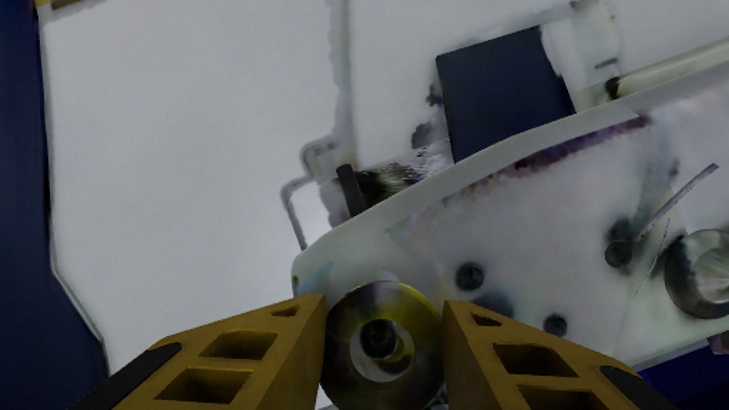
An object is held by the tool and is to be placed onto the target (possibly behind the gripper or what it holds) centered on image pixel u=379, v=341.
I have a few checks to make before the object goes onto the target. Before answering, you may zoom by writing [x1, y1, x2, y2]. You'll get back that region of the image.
[260, 200, 470, 410]
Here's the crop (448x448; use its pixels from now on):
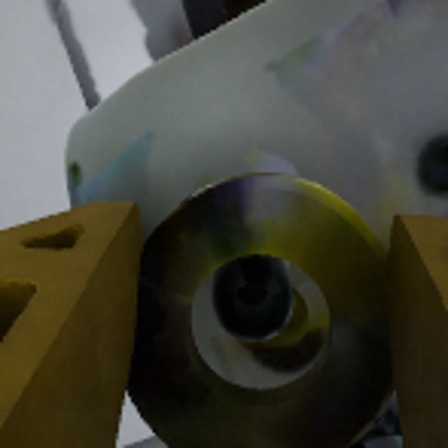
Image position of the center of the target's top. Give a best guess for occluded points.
(254, 303)
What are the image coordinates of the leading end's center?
(257, 314)
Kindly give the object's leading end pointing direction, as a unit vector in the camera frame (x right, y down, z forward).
[0.07, 0.07, 1.00]
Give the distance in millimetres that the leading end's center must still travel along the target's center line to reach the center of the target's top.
4.2 mm
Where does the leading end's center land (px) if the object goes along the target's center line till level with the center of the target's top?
(255, 301)
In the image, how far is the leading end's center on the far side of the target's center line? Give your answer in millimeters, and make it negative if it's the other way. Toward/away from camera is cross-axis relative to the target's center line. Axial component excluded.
-0.2
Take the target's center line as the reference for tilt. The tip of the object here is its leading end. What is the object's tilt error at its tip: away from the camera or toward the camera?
The tip is off by 5° away from the camera.
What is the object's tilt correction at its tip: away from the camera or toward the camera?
The tip needs 5° toward the camera.
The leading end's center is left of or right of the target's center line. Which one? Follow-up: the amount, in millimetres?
Right, 0.2 mm
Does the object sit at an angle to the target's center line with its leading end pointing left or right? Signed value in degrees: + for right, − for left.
4
